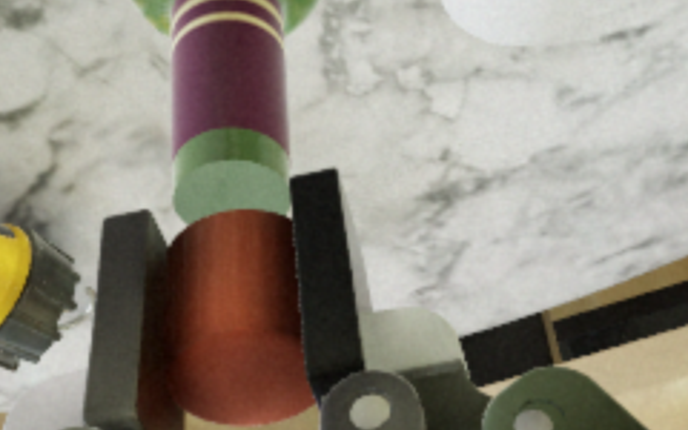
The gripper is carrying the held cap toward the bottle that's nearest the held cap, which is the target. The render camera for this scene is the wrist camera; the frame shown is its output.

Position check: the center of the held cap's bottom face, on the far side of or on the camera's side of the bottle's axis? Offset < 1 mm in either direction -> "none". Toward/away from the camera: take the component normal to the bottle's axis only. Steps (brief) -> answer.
Leading end at x=244, y=262, bottle at x=232, y=200
Gap along the axis ≈ 23.3 mm
Pushed straight on, it lands at x=240, y=151
Its miss has a component of 49.2 px towards the camera
Scale that way ≈ 4.01 px/mm
Offset = 49.2 / 4.01 = 12.3 mm
So: Camera's side

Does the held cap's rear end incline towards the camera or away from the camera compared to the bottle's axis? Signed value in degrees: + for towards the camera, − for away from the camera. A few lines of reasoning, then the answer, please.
If it were straight, the held cap would be seen about 52° from end-on
It's seen about 48° from end-on
Its rear end leans 52 - 48 = 4° towards the camera, so its leading end points away from the camera
So: 4

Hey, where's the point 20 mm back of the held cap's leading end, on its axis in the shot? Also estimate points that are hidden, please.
x=248, y=371

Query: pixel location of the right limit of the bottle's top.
x=292, y=199

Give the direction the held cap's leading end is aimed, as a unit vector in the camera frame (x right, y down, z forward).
[-0.07, -0.70, 0.71]

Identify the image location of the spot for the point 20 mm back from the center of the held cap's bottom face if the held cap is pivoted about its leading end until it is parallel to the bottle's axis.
x=247, y=375

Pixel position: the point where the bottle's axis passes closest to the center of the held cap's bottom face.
x=235, y=310
